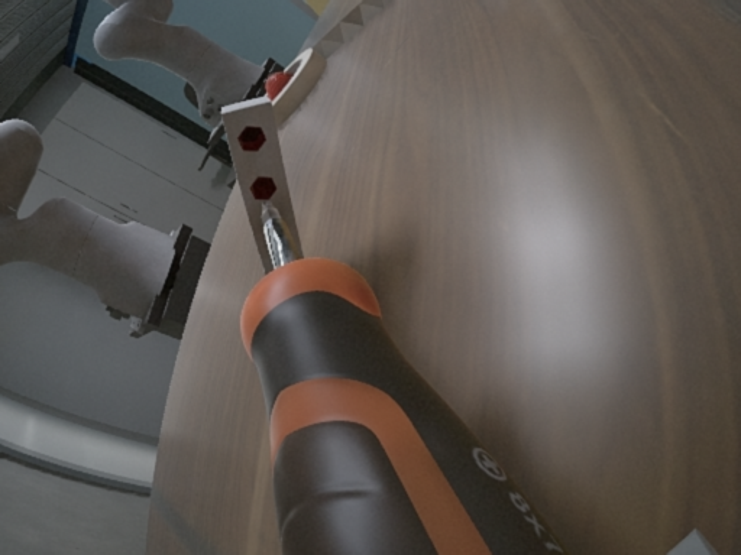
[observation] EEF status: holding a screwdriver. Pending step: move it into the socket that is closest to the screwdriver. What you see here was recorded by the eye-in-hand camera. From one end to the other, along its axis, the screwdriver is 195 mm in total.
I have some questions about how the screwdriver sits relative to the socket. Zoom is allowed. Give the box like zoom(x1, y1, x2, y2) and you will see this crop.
zoom(180, 110, 330, 260)
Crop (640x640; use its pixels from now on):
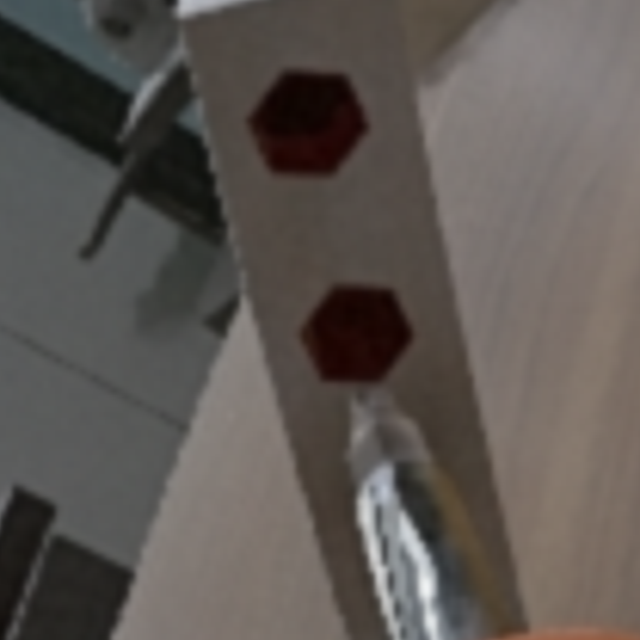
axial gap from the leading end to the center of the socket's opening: 3.7 mm
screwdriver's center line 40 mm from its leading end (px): (438, 591)
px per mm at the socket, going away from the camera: 9.5
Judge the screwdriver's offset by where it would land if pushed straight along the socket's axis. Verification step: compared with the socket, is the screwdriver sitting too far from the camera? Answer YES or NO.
YES
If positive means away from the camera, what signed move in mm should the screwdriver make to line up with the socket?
-5.4 mm
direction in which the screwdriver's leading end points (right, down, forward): [-0.37, -0.53, 0.76]
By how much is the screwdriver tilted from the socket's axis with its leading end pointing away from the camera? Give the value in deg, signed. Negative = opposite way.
+1.3
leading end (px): (370, 399)
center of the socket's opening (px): (357, 334)
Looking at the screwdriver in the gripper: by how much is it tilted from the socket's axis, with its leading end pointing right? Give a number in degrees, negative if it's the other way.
-0.6
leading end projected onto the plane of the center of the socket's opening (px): (365, 385)
